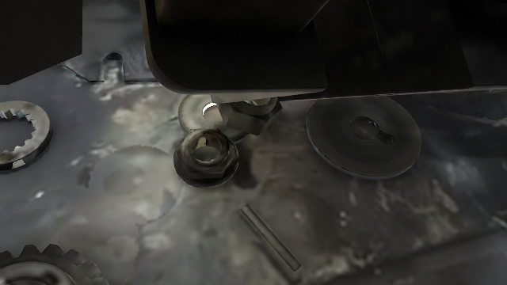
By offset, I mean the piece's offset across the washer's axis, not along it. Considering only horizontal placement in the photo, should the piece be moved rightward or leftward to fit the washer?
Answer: It should be moved leftward.
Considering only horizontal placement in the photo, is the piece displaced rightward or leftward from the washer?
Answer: It's displaced rightward.
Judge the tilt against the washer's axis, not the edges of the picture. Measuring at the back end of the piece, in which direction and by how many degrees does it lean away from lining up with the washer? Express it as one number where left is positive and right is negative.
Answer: -12°
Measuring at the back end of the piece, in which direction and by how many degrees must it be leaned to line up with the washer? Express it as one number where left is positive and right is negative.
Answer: +12°
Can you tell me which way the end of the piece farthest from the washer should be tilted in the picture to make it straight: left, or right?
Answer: Left
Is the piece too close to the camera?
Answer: Yes.
